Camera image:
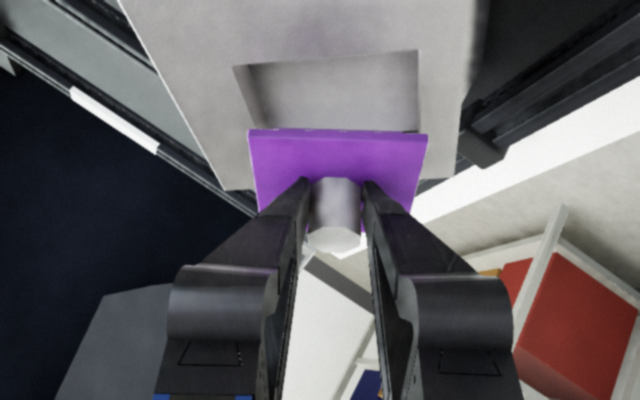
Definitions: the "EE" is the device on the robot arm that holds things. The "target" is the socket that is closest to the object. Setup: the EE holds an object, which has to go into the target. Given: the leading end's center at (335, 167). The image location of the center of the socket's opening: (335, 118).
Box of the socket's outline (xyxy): [230, 48, 421, 169]
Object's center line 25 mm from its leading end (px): (334, 232)
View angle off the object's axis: 53°
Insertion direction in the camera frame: [0.03, -0.86, 0.51]
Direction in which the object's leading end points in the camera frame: [0.03, -0.83, 0.55]
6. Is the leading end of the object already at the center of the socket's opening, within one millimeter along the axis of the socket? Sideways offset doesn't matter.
No
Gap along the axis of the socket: 16.2 mm
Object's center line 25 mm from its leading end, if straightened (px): (334, 234)
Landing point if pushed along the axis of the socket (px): (336, 128)
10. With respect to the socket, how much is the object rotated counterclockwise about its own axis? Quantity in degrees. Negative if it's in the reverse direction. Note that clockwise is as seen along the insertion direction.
-9
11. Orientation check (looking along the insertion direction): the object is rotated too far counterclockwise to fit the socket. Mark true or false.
False
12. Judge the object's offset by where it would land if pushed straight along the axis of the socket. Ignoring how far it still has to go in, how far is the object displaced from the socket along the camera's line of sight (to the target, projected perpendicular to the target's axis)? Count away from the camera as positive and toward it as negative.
+5.6 mm
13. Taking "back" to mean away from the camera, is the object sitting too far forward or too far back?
too far back
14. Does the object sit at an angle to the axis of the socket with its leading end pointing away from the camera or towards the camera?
Away
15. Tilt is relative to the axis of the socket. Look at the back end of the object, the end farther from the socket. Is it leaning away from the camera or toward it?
Toward it
